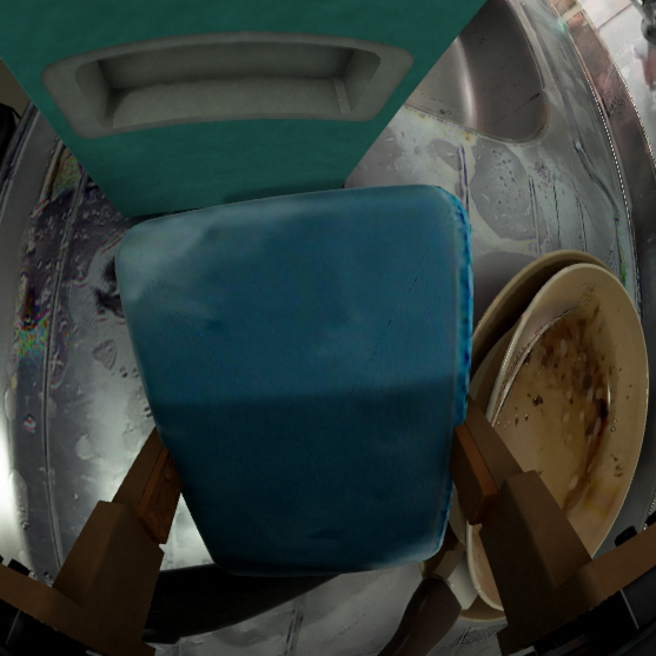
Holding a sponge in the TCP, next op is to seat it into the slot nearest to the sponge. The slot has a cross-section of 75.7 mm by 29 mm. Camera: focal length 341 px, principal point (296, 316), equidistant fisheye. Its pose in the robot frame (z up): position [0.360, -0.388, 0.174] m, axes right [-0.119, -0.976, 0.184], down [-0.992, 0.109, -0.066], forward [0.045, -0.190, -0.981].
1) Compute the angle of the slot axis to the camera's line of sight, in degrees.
47
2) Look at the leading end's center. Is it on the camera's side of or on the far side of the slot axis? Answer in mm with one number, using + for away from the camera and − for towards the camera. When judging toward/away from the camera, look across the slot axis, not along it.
-1
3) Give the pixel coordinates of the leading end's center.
(284, 199)
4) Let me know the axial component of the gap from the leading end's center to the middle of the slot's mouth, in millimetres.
37
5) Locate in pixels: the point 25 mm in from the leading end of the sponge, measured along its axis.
(298, 312)
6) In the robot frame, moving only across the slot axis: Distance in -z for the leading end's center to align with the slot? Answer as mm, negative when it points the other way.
3
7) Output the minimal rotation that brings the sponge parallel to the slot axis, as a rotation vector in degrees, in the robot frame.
[0, 17, -4]
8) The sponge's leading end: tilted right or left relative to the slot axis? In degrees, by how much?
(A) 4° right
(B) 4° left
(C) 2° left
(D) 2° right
C
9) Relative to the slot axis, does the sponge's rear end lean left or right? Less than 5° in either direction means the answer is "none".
none
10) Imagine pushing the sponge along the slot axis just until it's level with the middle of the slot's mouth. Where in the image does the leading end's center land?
(268, 74)
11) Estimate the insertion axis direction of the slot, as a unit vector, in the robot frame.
[1.00, 0.00, 0.00]
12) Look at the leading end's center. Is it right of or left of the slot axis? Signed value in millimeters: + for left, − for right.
-10
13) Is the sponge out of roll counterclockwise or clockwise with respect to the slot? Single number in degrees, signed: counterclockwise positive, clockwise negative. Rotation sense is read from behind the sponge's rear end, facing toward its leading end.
15
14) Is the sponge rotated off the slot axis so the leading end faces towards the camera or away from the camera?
Towards
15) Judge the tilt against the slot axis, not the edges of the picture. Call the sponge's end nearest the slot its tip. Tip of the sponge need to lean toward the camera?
No
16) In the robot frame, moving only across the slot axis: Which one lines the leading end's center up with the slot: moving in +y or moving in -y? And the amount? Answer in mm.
10 mm +y
